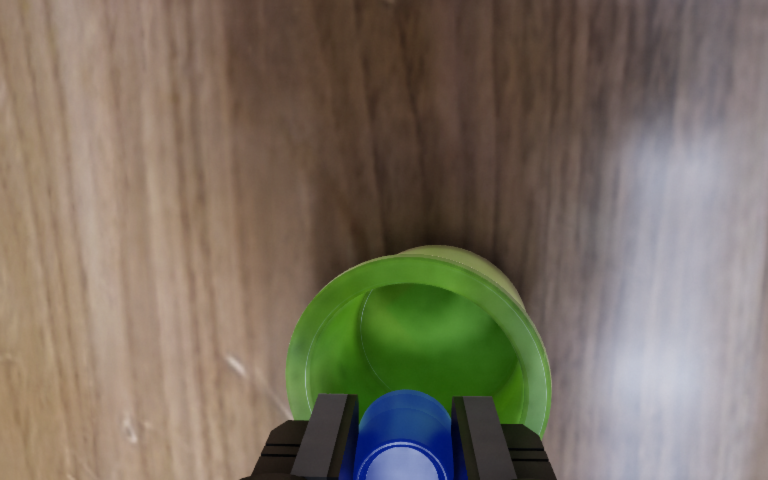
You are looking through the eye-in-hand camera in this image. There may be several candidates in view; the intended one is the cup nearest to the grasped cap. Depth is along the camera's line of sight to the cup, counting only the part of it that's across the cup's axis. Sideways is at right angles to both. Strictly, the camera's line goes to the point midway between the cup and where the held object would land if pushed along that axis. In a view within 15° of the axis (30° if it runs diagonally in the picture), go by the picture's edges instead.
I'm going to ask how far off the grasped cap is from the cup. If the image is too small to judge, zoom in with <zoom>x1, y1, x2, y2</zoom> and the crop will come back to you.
<zoom>170, 90, 560, 480</zoom>
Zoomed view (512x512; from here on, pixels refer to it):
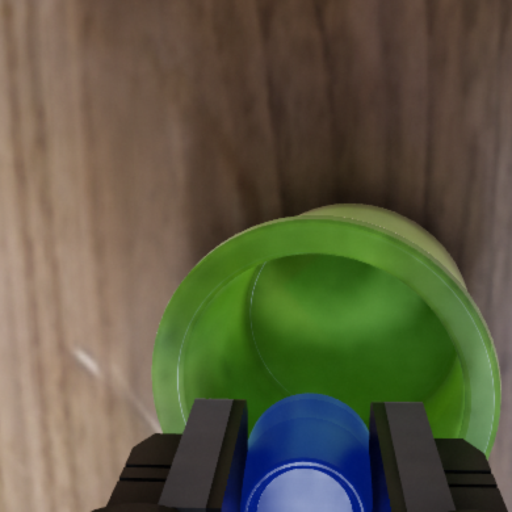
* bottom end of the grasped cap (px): [310, 455]
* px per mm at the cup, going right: 6.9
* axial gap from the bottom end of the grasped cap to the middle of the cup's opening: 3 mm
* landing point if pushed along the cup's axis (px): [313, 447]

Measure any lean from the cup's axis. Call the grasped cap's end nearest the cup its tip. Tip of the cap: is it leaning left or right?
Left.

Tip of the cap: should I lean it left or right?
Right.

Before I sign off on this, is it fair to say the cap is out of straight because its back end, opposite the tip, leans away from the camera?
No

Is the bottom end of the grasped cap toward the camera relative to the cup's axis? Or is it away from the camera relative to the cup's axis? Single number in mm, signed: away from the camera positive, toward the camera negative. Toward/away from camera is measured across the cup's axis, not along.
8

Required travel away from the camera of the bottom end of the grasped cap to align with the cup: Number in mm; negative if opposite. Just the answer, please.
-8
